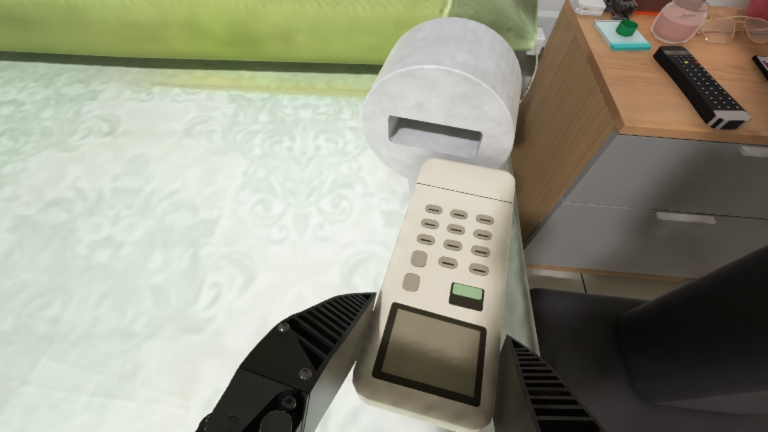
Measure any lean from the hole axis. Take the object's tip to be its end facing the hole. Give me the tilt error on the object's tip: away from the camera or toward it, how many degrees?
Away from the camera, 5°
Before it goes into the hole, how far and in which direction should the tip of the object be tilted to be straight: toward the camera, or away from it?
5° toward the camera
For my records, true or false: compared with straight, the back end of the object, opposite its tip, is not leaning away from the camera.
True
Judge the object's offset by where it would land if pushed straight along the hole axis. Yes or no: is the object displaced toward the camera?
No
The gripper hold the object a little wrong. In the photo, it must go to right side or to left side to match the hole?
Left side
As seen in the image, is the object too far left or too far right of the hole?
Too far right
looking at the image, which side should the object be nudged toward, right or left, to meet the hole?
left
